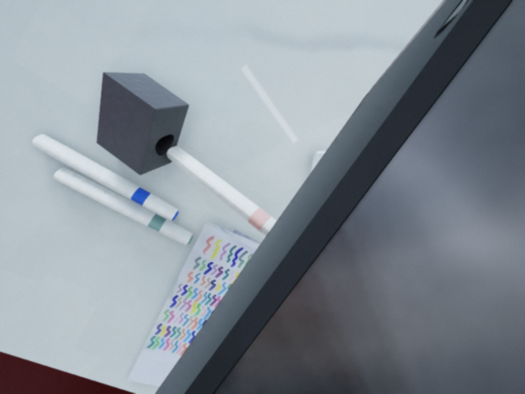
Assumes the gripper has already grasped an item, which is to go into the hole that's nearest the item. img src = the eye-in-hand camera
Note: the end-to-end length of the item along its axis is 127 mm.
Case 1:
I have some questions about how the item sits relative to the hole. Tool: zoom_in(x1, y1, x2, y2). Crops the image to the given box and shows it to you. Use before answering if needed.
zoom_in(130, 100, 230, 200)
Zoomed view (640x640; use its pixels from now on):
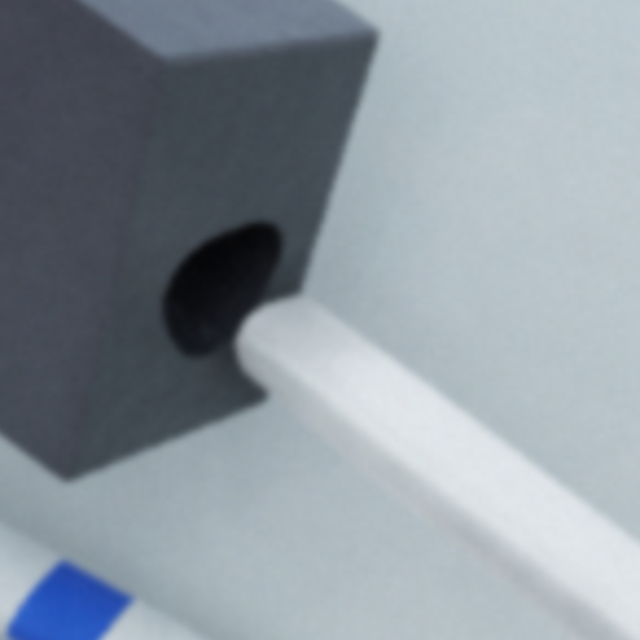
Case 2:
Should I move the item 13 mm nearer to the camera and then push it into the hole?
No. Tilt the item's tail end 6° further from the camera, pivoting on its leading end. Then make that move, and push it straight in.
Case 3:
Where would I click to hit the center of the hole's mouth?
(222, 288)
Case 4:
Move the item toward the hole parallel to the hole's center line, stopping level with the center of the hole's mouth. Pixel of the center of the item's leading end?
(261, 327)
